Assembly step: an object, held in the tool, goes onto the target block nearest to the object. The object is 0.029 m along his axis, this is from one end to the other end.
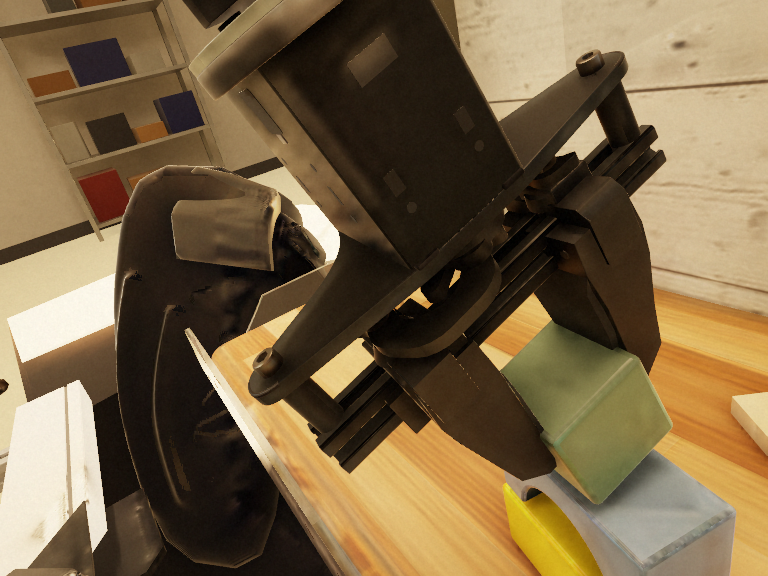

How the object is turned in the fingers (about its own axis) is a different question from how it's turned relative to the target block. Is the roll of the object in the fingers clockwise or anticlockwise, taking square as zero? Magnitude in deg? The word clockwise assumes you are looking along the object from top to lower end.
Clockwise, 0.6 degrees
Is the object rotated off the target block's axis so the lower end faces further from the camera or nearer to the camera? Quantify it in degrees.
Further, 13.8 degrees
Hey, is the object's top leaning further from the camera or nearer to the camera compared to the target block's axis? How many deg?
Nearer, 13.8 degrees
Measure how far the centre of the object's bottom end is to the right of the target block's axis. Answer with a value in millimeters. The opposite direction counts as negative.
+0.2
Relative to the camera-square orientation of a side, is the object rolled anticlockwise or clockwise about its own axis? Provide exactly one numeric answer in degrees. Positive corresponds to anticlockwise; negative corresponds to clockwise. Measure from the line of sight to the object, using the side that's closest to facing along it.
+19.5
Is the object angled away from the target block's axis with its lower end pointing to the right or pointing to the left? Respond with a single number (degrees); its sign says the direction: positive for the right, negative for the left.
+17.3
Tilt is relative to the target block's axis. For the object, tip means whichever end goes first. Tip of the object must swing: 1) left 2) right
1
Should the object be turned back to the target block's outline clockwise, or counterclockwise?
clockwise
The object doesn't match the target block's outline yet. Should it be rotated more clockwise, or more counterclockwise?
It should be rotated more clockwise.
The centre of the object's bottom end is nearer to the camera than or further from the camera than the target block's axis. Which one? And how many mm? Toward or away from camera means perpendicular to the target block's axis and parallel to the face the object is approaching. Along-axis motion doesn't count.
Nearer, 0.2 mm
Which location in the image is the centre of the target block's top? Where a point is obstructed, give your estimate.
(596, 456)
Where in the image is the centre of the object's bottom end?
(595, 437)
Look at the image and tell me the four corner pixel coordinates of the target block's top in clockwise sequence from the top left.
(492, 418), (566, 382), (740, 508), (642, 569)
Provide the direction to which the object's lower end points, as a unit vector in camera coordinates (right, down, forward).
[0.56, 0.68, 0.47]
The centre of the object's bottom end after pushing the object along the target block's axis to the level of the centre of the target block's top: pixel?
(596, 456)
